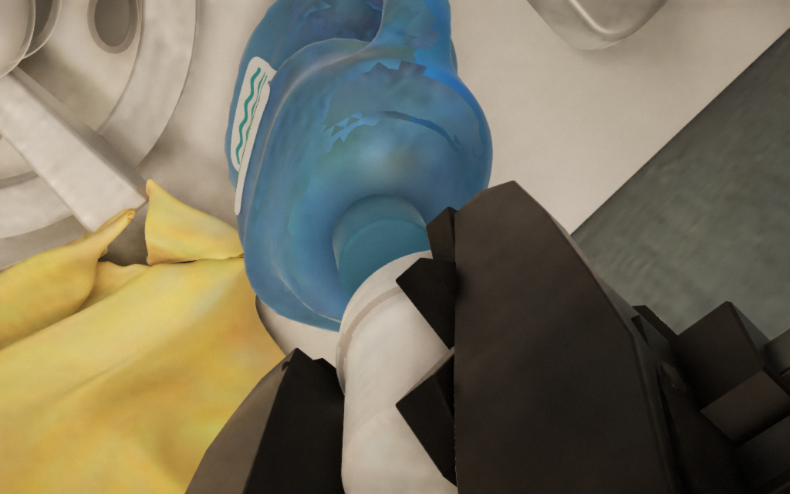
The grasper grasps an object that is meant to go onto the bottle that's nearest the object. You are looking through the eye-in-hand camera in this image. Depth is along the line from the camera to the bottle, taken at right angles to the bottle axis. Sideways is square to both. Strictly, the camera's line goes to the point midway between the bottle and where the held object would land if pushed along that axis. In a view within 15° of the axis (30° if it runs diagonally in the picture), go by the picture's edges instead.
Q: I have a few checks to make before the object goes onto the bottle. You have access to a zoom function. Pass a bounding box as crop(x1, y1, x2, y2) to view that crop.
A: crop(220, 34, 680, 494)
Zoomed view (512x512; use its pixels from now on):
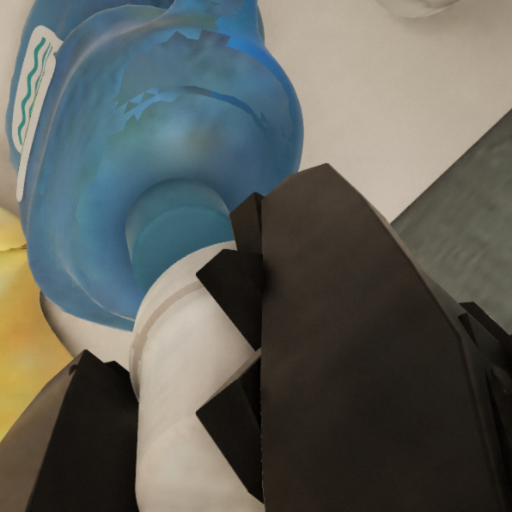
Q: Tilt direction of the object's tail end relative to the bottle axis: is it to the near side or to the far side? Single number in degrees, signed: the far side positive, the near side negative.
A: +1
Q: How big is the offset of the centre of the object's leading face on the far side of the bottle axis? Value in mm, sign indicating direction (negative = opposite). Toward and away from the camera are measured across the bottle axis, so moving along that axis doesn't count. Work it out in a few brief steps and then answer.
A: Leading end at (251, 342), bottle at (189, 260)
Gap along the axis ≈ 28.0 mm
Pushed straight on, it lands at (209, 245)
Its miss has a component of 6.1 px to the near side
Scale that way ≈ 6.85 px/mm
Offset = 6.1 / 6.85 = 0.9 mm
=> -0.9
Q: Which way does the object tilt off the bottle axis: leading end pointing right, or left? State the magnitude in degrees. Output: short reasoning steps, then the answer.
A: Leading end at (251, 342)
20 mm back along its center line: (248, 469)
If it were straight, that would be at (298, 450)
The difference has a component of 53.0 px left
At about 11.65 px/mm, that's 53.0 / 11.65 = 4.5 mm
Its tail end leans asin(4.5 / 20) = 13° that way, so its leading end points right
=> right, 13°
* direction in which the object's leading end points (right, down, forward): [0.07, -0.44, 0.89]
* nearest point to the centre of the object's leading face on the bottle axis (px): (226, 360)
